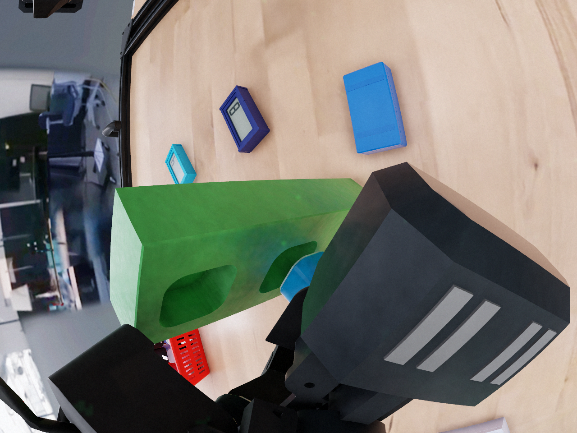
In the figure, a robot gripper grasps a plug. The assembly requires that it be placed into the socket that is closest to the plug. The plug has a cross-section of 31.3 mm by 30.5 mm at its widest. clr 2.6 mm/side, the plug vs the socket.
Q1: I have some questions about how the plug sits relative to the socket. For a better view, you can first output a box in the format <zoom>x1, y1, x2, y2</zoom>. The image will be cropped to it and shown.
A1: <zoom>220, 190, 360, 330</zoom>
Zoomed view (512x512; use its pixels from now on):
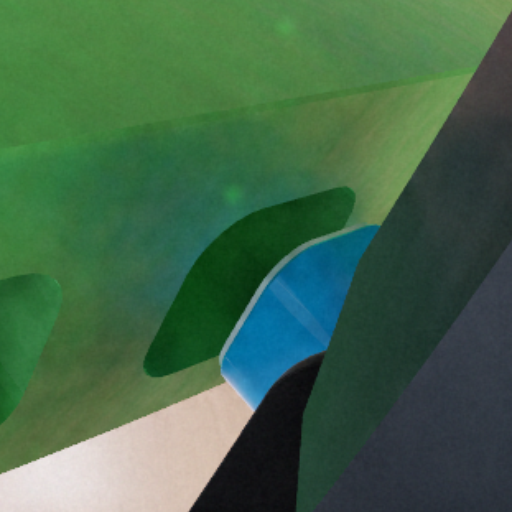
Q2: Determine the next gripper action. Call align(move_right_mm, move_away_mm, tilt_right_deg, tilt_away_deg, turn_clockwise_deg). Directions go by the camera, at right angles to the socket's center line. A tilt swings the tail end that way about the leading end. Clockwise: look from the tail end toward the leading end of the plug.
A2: align(-3.8, -11.6, -1, -1, -2)
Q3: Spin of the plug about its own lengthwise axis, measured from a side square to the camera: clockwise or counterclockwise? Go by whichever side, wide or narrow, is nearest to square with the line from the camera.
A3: counterclockwise
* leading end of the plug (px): (293, 291)
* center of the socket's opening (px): (252, 283)
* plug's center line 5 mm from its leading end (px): (313, 311)
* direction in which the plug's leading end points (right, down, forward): [-0.66, -0.60, 0.46]
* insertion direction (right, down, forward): [-0.64, -0.60, 0.48]
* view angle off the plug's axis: 71 deg
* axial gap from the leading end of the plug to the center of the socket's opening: 0.0013 m
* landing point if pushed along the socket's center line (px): (288, 285)
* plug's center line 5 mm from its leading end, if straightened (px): (313, 312)
